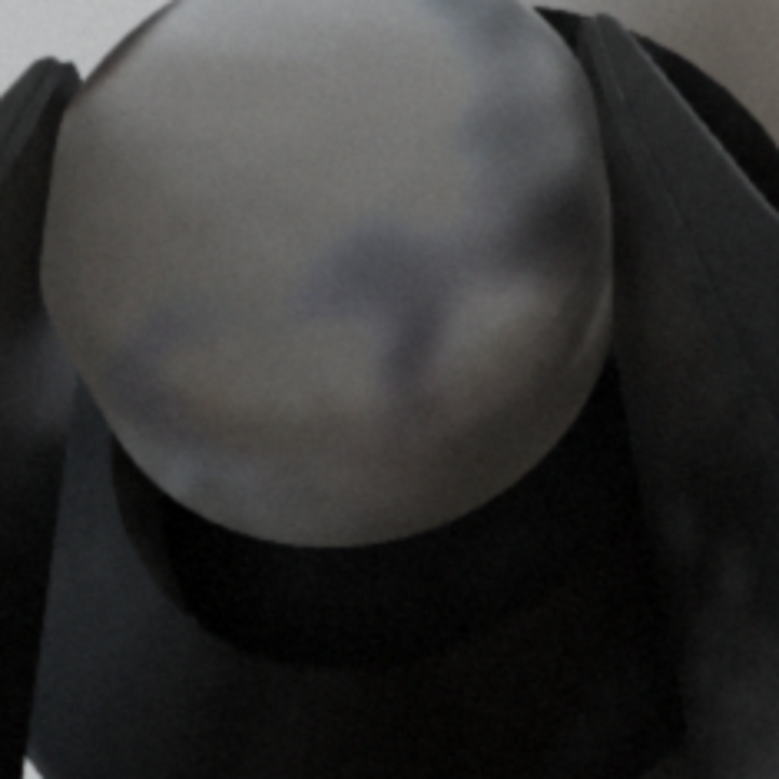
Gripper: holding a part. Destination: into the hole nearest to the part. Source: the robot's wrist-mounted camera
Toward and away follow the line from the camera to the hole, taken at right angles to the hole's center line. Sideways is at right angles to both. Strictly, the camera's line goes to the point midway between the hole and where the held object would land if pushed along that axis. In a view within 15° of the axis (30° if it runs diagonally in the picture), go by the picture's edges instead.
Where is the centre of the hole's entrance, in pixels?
(386, 358)

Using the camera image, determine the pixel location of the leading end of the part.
(354, 278)

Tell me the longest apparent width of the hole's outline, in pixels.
607

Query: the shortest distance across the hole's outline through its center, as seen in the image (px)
497

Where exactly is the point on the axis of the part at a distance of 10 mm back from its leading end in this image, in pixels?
(338, 210)

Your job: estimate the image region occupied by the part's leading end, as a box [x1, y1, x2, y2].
[87, 61, 620, 550]

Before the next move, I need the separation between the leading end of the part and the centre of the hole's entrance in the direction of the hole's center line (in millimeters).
9

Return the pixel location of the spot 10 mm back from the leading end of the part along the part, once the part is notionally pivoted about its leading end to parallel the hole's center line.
(312, 207)

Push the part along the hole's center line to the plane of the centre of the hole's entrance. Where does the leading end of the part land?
(388, 334)

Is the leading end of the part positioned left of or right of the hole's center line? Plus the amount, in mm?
1 mm right

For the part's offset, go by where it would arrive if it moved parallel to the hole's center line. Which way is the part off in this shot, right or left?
It's off to the right.

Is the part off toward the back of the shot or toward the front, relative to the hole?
Toward the back

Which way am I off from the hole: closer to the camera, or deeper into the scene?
Deeper into the scene.

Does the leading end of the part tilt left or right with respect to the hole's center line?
left

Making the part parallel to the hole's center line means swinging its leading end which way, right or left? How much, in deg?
9° right

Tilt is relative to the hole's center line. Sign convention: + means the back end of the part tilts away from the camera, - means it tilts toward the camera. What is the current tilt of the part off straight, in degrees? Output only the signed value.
-8

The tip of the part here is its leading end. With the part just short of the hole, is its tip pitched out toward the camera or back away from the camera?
Back away from the camera
